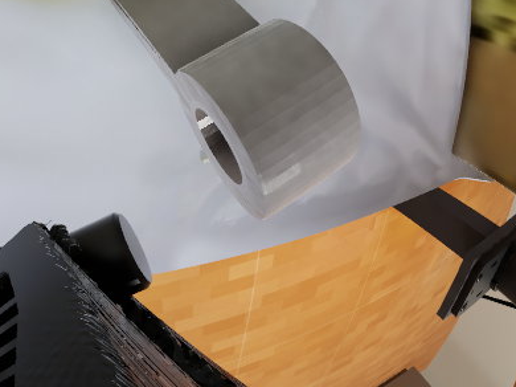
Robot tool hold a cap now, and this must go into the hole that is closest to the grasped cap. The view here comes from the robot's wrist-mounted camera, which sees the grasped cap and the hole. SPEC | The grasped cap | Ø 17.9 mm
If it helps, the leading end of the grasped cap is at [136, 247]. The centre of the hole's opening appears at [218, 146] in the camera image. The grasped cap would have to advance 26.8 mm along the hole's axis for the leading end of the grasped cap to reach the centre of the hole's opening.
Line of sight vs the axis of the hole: 77.8°
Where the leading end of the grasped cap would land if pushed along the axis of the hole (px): [244, 184]
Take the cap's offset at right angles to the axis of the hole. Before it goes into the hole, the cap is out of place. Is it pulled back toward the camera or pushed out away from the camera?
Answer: Pulled back
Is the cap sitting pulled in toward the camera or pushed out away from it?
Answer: Pulled in toward the camera, 3.9 mm.
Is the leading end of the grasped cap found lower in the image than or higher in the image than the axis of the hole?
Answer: Lower
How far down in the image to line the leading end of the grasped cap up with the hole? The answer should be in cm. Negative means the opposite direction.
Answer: -1.01
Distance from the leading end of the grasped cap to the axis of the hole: 1.08 cm
